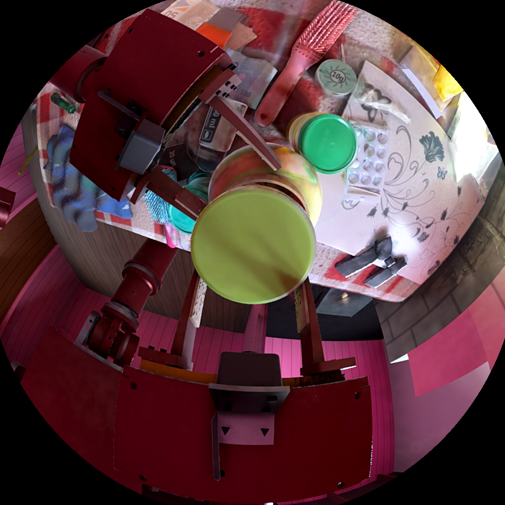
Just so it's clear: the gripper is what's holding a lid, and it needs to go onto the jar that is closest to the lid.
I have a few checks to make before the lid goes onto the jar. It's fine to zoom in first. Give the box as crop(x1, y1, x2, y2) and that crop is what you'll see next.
crop(160, 110, 360, 310)
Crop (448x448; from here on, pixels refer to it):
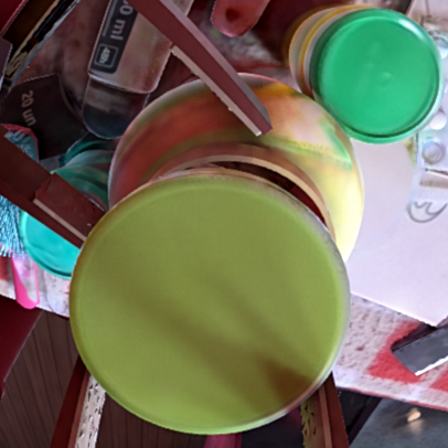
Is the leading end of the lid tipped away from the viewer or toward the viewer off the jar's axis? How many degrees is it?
17° away
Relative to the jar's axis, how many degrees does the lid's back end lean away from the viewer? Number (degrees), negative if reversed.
-17
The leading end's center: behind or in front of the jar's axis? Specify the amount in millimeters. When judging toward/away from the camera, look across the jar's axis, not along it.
1 mm behind
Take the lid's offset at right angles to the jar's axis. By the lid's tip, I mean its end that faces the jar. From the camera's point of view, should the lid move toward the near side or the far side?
Toward the near side.
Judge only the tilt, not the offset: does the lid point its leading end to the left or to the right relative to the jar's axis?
left
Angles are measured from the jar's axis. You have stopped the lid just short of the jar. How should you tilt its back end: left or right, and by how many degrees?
Left, 4°
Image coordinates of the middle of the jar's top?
(229, 257)
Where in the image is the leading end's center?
(210, 301)
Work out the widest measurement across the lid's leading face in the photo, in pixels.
257
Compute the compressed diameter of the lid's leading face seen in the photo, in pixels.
239
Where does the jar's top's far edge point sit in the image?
(219, 334)
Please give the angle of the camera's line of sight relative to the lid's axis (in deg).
22
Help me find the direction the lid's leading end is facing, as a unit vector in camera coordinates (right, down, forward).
[0.01, -0.41, 0.91]
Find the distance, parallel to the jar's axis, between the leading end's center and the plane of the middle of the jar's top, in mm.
25 mm
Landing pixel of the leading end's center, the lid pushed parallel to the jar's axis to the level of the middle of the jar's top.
(216, 259)
